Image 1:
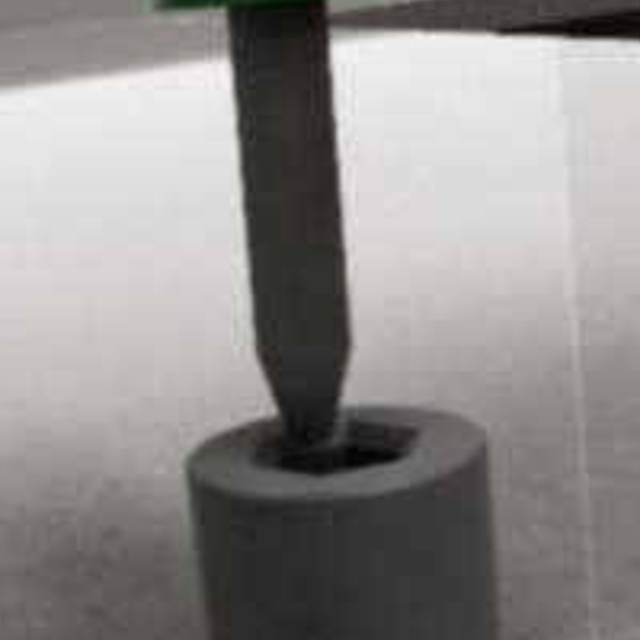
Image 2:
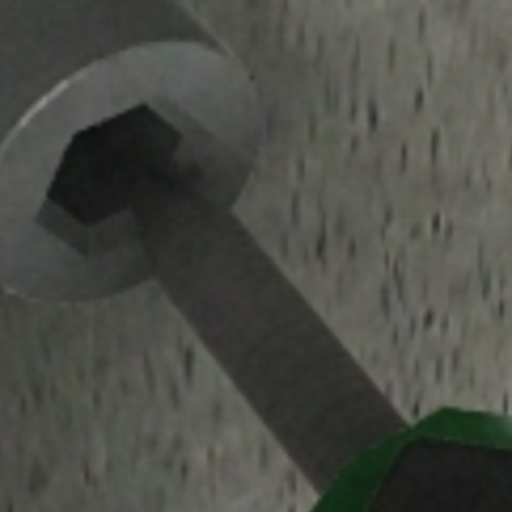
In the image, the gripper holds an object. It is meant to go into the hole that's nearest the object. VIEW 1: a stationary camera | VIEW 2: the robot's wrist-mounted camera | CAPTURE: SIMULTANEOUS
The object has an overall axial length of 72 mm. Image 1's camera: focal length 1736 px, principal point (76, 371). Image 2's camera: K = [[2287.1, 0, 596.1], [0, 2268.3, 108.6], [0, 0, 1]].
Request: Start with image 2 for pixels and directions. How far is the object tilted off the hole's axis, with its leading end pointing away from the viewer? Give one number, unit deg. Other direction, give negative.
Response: 0
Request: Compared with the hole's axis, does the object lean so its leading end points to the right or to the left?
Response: right
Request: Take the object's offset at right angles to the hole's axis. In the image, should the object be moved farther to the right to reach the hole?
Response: No
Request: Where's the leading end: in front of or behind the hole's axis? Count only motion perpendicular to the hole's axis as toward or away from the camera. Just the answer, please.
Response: behind
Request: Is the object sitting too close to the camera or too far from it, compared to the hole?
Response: Too far
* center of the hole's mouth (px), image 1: (333, 446)
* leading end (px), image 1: (310, 441)
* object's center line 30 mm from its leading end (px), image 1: (278, 28)
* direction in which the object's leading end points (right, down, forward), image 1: [0.10, 0.97, 0.21]
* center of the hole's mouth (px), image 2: (126, 178)
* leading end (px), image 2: (147, 187)
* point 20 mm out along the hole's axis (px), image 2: (286, 363)
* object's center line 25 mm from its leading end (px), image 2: (341, 431)
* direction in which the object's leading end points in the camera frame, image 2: [-0.59, -0.59, 0.55]
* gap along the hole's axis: 0.4 mm
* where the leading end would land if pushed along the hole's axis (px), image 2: (144, 184)
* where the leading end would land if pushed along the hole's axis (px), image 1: (311, 445)
